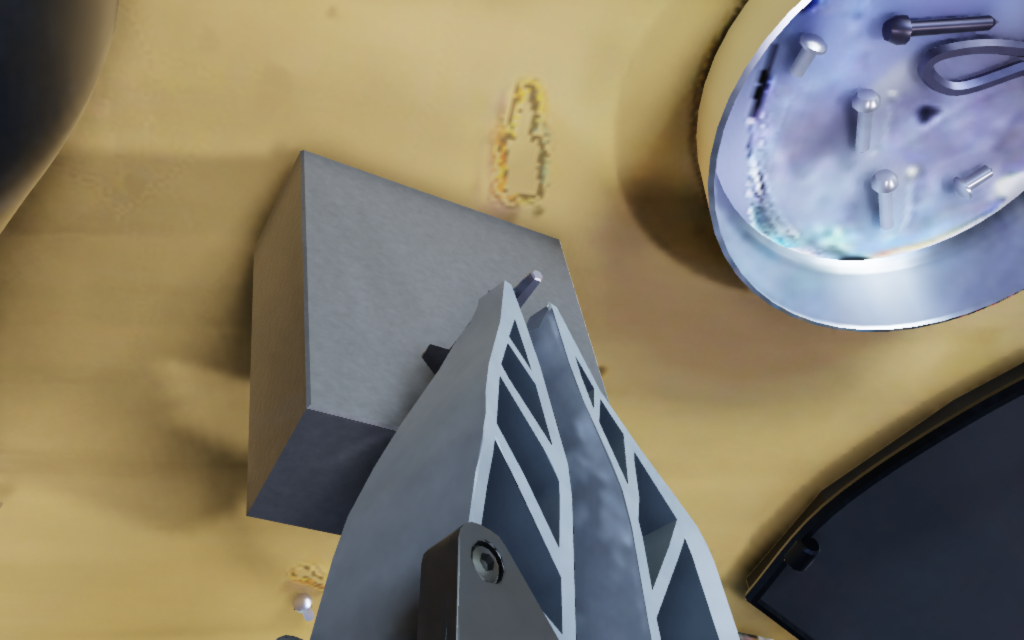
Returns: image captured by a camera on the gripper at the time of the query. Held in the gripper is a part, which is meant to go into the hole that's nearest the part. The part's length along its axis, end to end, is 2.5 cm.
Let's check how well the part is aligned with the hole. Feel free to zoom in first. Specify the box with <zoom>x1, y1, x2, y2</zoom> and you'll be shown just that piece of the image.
<zoom>330, 220, 600, 490</zoom>
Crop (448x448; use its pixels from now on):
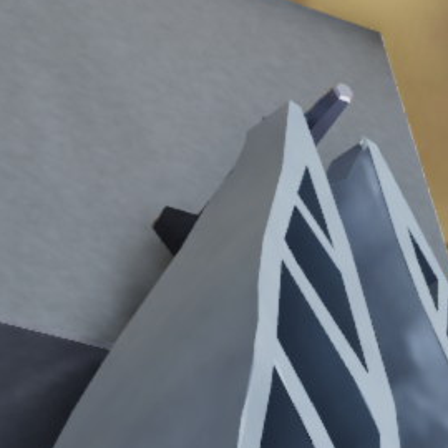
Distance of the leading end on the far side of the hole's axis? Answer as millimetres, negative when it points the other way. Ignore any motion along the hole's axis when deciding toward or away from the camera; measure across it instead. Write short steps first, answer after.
Leading end at (213, 249), hole at (188, 236)
Gap along the axis ≈ 2.4 mm
Pushed straight in, it lands at (201, 266)
Its miss has a component of 18.3 px toward the camera
Scale that way ≈ 6.06 px/mm
Offset = 18.3 / 6.06 = 3.0 mm
Answer: -3.0
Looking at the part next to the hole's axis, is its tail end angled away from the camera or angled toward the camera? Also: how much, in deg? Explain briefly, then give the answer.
If it were straight, the part would be seen about 55° from end-on
It's seen about 46° from end-on
Its tail end leans 55 - 46 = 9° toward the camera, so its leading end points away from the camera
Answer: toward, 9°
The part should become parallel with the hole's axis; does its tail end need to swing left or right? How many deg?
left, 4°
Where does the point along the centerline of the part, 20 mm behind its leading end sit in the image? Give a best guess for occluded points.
(314, 120)
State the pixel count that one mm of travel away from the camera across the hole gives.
6.0
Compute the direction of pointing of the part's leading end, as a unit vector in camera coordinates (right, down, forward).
[-0.47, 0.60, 0.65]
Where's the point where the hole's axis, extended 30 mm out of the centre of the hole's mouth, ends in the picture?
(337, 1)
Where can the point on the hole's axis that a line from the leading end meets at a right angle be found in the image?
(199, 219)
